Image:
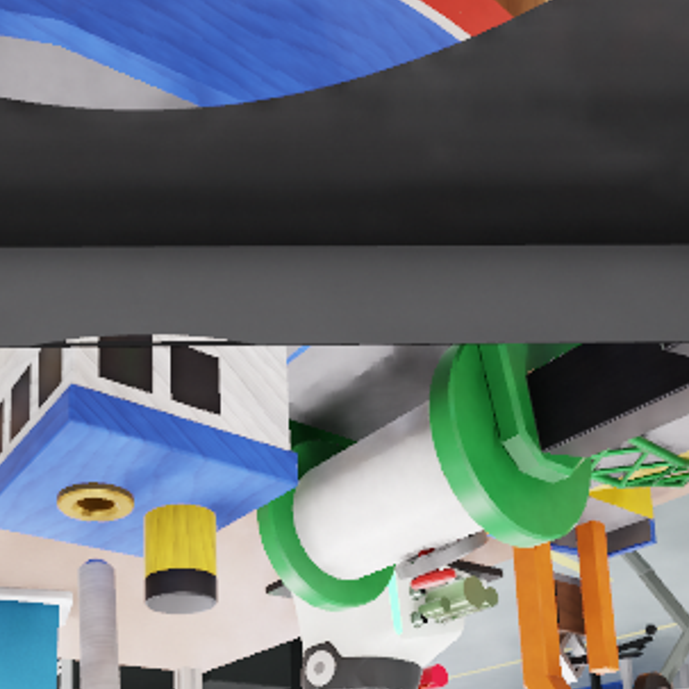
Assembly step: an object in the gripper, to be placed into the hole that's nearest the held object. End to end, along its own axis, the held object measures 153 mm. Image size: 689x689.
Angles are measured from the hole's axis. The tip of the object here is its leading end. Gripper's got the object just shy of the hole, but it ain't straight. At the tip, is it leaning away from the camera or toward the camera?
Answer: Away

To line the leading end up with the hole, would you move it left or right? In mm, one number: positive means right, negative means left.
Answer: -0.1

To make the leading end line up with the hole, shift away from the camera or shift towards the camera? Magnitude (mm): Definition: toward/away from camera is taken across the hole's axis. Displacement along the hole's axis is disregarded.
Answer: 1.5 mm away
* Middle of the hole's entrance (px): (95, 507)
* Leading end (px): (96, 563)
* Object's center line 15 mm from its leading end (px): (98, 627)
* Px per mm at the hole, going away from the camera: 1.8
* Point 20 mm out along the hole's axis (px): (95, 594)
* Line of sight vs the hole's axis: 66.7°
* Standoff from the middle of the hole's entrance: 13.3 mm
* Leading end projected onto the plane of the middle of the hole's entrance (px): (96, 504)
